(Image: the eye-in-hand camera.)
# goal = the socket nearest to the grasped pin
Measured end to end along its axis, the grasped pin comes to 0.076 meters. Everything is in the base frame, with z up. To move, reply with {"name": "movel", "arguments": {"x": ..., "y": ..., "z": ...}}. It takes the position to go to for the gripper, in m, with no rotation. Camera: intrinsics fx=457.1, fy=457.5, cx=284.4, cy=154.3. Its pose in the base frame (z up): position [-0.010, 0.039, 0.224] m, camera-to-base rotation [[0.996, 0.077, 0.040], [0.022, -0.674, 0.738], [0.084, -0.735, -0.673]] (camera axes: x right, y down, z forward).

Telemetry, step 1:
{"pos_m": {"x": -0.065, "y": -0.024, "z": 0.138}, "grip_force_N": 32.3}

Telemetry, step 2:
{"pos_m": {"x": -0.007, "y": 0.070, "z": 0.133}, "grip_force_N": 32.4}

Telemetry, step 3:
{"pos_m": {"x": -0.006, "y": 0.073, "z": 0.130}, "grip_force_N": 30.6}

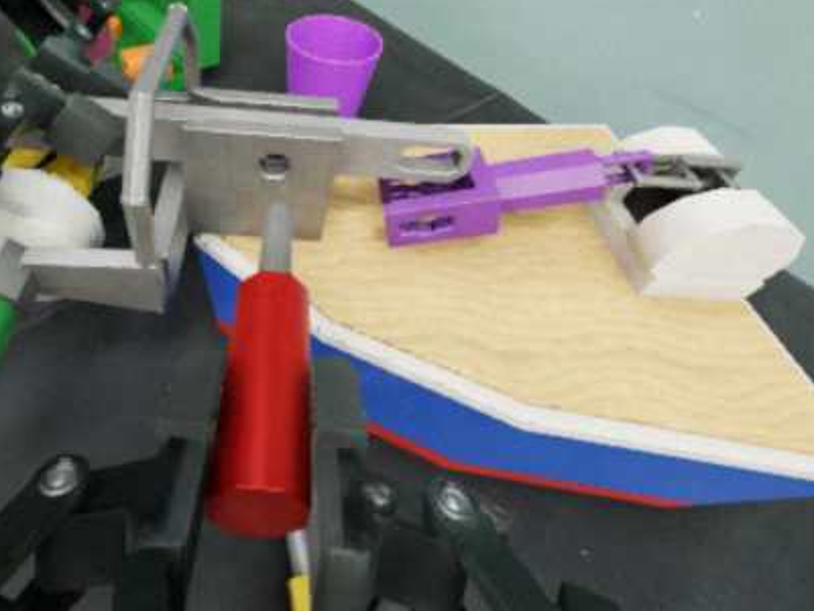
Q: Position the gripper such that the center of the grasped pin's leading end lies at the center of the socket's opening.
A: {"name": "movel", "arguments": {"x": -0.008, "y": 0.090, "z": 0.130}}

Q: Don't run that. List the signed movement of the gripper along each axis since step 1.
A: {"x": 0.059, "y": 0.097, "z": -0.008}
